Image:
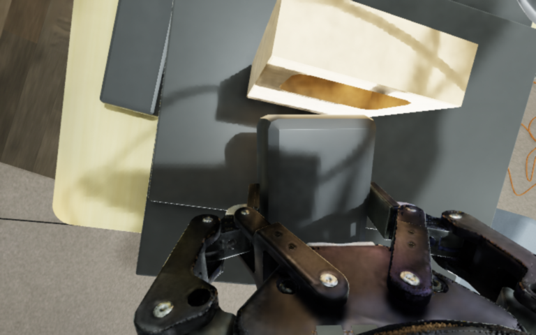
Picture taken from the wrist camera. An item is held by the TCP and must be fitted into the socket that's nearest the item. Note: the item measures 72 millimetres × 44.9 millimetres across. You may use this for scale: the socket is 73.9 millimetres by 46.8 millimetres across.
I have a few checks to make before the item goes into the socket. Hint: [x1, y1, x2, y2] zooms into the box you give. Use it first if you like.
[160, 10, 480, 330]
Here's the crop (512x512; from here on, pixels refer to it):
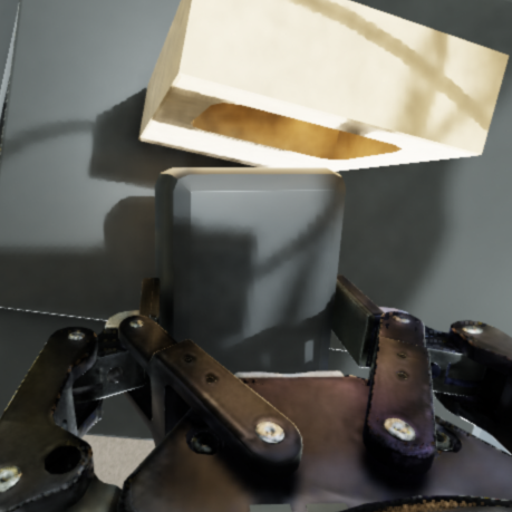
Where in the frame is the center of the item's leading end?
(244, 167)
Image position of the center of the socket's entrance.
(288, 136)
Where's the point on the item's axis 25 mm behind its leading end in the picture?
(242, 227)
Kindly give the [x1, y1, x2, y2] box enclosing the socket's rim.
[186, 98, 413, 161]
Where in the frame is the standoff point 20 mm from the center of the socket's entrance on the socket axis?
(277, 186)
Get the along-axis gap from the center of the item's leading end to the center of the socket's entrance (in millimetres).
14.2 mm
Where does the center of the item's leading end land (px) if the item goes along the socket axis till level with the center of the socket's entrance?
(251, 133)
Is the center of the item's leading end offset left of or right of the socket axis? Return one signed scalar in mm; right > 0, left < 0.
-14.4
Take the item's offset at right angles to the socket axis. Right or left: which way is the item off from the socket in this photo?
It's off to the left.
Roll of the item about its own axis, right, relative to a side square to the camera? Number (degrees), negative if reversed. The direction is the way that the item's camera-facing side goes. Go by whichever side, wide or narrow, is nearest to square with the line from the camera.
21
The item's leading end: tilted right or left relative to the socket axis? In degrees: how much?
left, 9°
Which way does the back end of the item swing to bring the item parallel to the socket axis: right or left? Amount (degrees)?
left, 9°
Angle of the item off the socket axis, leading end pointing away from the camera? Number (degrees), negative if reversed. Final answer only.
-9
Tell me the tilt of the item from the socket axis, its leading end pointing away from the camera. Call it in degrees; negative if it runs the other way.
-9
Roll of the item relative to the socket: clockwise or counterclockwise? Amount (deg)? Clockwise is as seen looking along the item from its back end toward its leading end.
0°
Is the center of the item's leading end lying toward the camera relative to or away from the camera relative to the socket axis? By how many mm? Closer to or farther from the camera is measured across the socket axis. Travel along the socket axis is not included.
away, 2.6 mm
